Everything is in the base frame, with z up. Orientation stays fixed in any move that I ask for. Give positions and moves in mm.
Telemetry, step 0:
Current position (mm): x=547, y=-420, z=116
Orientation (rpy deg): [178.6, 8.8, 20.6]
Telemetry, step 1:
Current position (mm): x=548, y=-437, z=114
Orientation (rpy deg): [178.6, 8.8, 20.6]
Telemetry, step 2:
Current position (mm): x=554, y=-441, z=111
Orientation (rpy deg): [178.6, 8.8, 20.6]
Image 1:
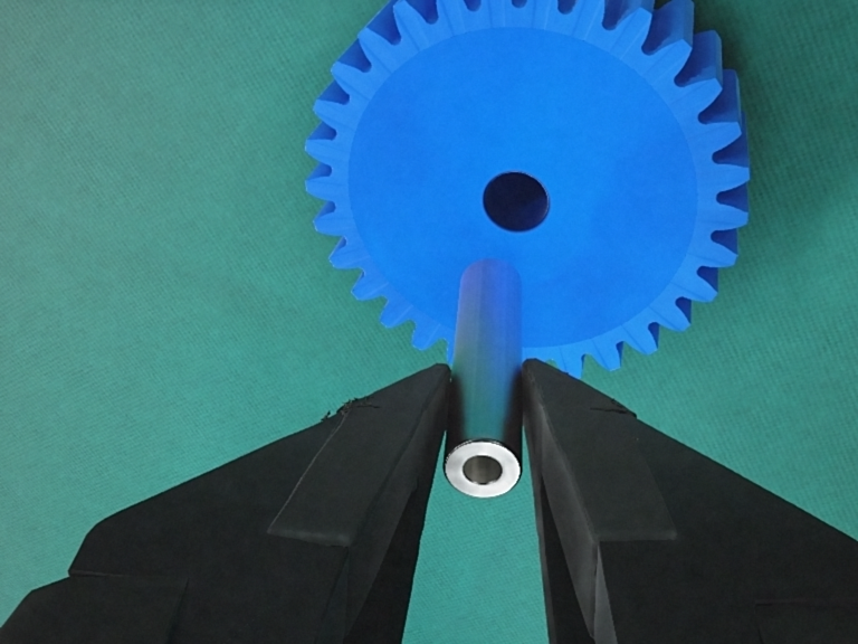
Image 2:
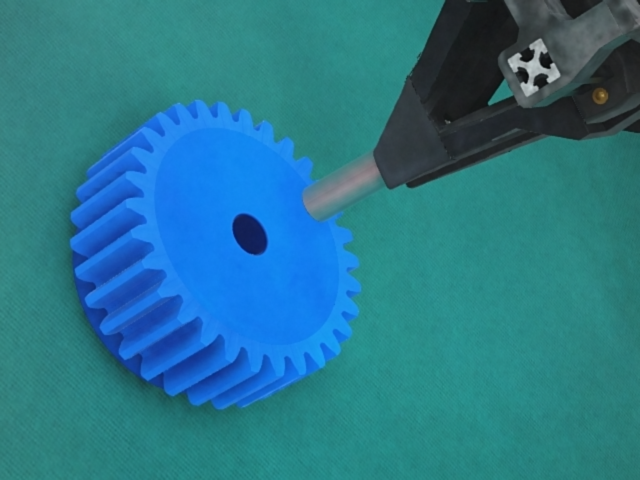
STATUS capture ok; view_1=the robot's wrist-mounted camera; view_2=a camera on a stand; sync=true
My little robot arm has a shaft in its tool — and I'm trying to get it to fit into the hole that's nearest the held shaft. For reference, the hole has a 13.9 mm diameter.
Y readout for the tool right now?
-441 mm
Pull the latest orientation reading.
[178.6, 8.8, 20.6]
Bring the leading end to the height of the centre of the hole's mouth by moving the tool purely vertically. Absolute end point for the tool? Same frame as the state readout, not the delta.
x=554, y=-441, z=81
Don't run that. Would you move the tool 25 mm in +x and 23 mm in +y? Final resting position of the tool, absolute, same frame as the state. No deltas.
x=579, y=-418, z=111
